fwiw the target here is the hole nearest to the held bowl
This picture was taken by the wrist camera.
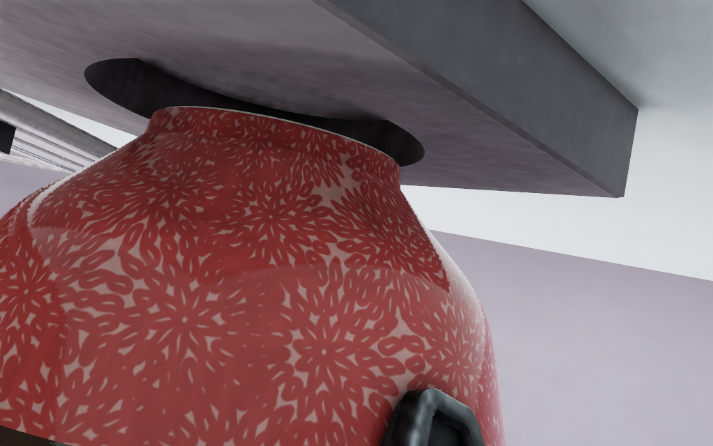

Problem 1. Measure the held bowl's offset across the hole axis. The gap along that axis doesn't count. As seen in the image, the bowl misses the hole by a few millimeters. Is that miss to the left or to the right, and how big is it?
To the right, 5 mm

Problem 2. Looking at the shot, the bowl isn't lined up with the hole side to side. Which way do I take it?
Left

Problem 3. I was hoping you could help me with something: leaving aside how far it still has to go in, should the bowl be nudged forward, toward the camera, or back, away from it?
back
